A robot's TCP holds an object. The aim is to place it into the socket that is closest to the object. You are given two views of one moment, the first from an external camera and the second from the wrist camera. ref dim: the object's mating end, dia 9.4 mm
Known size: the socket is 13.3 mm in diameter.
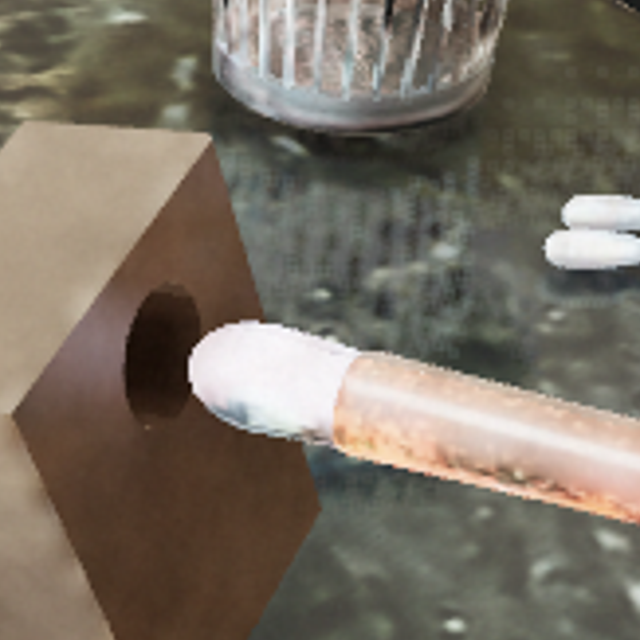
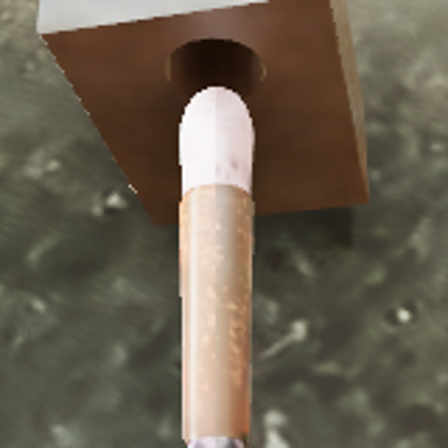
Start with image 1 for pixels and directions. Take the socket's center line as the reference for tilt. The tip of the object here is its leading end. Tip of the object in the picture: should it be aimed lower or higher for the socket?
lower
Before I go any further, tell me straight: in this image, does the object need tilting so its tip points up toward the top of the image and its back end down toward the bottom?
No
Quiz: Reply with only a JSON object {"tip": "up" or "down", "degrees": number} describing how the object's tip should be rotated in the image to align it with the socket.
{"tip": "down", "degrees": 5}
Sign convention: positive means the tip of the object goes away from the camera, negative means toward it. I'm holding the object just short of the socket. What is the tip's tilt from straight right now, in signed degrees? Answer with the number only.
-4
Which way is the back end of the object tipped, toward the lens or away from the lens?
Away from the lens
